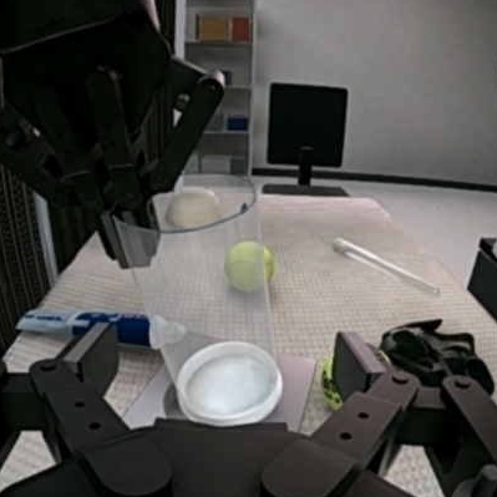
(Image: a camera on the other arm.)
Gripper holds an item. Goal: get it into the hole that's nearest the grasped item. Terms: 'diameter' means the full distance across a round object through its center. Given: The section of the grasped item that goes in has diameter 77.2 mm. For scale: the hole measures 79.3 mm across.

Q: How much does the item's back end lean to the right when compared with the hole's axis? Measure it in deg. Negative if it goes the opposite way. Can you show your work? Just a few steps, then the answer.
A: Bottom at (229, 388)
50 mm back along its center line: (218, 341)
If it were straight, that would be at (231, 336)
The difference has a component of 13.1 px to the left
At about 1.53 px/mm, that's 13.1 / 1.53 = 8.6 mm
Its back end leans asin(8.6 / 50) = 10° that way, so its bottom points to the right
Answer: -10
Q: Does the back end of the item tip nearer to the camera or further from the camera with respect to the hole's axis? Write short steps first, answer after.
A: If it were straight, the item would be seen about 44° from end-on
It's seen about 39° from end-on
Its back end leans 44 - 39 = 5° nearer to the camera, so its bottom points further from the camera
Answer: Nearer
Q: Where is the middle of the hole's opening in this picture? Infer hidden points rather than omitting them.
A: (215, 401)
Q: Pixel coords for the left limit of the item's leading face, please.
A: (178, 391)
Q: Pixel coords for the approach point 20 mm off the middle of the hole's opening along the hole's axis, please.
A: (215, 383)
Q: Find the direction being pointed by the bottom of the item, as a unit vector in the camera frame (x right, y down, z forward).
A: [0.15, 0.87, 0.47]
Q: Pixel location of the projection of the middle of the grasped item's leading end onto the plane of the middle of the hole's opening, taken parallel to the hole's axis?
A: (228, 402)
